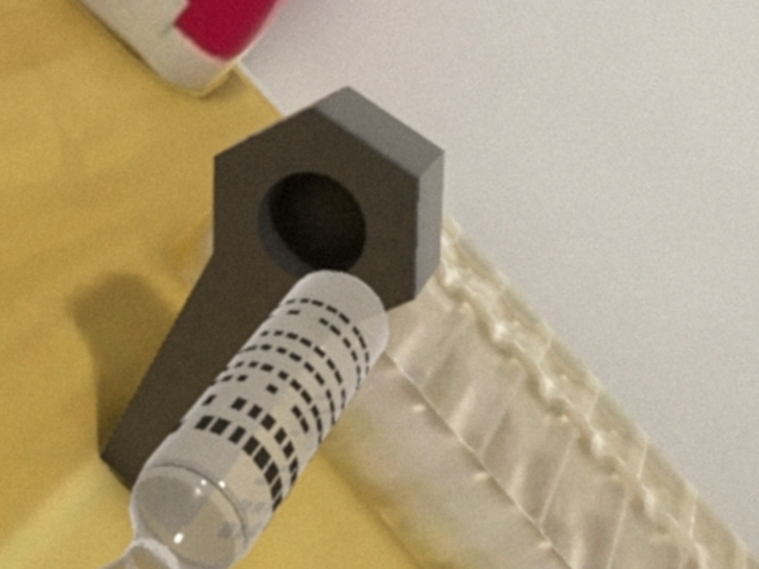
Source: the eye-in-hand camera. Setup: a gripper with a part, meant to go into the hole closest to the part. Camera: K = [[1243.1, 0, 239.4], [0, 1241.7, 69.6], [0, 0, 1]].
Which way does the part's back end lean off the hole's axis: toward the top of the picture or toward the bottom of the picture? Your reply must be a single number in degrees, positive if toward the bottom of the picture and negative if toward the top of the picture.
13
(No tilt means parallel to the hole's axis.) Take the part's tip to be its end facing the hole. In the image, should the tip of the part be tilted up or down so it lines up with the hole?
down
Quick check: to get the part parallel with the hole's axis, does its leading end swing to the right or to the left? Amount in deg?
left, 7°
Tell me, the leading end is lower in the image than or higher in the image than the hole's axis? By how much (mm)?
lower, 11.8 mm
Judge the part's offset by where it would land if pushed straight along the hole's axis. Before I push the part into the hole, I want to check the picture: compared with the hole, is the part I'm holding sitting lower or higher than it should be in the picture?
lower
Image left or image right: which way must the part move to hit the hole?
Image left
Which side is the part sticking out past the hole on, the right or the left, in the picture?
right
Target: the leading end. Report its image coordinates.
(342, 313)
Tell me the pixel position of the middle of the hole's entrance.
(310, 227)
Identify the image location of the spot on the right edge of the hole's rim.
(366, 233)
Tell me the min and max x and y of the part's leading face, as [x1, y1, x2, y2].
[294, 267, 391, 359]
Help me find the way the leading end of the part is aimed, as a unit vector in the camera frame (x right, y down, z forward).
[0.46, -0.36, 0.81]
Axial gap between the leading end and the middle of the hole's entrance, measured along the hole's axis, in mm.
7.9 mm
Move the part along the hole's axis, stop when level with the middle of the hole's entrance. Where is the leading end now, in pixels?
(355, 298)
